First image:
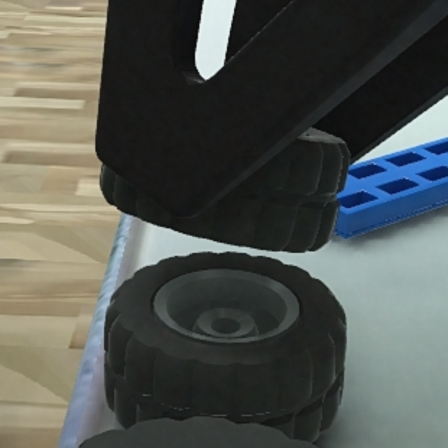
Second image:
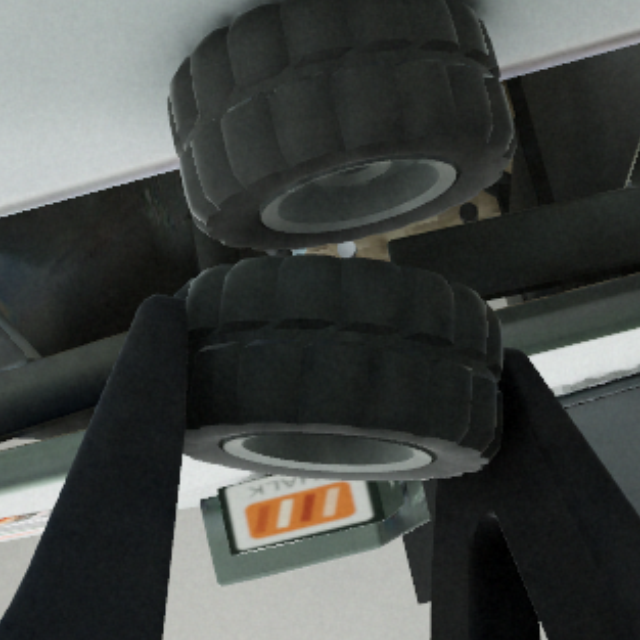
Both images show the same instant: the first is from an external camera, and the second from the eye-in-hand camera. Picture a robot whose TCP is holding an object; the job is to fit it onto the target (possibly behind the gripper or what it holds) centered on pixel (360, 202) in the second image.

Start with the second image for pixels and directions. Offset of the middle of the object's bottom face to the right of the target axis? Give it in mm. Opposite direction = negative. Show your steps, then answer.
Leading end at (338, 308), target at (360, 202)
Gap along the axis ≈ 8.5 mm
Pushed straight on, it lands at (317, 221)
Its miss has a component of 46.2 px to the left
Scale that way ≈ 10.85 px/mm
Offset = 46.2 / 10.85 = 4.3 mm
=> -4.3

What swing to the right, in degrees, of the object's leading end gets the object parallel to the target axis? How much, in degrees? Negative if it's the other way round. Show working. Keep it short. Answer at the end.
Leading end at (338, 308)
10 mm back along its center line: (331, 414)
If it were straight, that would be at (363, 413)
The difference has a component of 31.3 px to the left
At about 11.17 px/mm, that's 31.3 / 11.17 = 2.8 mm
Its rear end leans asin(2.8 / 10) = 16° that way, so its leading end points to the right
=> -16

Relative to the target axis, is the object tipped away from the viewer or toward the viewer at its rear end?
Toward

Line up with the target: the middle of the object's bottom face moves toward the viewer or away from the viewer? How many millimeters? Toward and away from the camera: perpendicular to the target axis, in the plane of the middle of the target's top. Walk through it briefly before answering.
The second image: leading end at (338, 308), target at (360, 202)
The first image: leading end at (212, 222), target at (227, 300)
Let g be the gap along the axis, d the offset away from the second image's camera, and s the offset to the right in the second image
s ≈ -4.3 mm
In the second image it looks 8.9 mm out along the axis: 0.96 g + 0.28 d + 0.01 s = 8.9
In the first image it looks -2.3 mm across the axis (right is positive): -0.99 d - 0.11 s = -2.3
Solving: g = 8.5 mm, d = 2.8 mm
=> Toward, 2.8 mm
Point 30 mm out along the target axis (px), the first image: (236, 72)
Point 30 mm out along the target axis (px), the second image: (441, 530)
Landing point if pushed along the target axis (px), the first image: (210, 282)

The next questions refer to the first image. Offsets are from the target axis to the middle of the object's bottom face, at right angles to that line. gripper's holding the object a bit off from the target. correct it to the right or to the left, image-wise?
to the right

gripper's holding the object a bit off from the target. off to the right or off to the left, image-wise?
to the left

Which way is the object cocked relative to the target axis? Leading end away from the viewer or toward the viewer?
Toward

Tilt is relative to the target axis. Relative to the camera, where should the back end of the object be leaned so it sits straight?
Toward the camera
